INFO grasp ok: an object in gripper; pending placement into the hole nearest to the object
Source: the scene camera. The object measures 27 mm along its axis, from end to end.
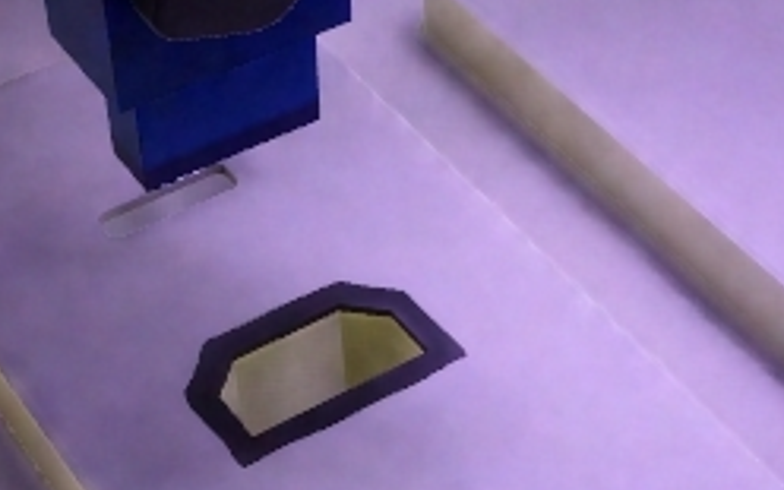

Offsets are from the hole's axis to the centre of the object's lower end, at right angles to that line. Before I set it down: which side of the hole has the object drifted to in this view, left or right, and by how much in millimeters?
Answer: Left, 6 millimeters

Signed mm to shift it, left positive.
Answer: -6 mm

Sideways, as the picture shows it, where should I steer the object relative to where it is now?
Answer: Further right

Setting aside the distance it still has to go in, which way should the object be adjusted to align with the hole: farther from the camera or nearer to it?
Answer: Nearer

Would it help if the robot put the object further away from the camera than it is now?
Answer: No

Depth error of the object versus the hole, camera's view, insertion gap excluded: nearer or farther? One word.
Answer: farther
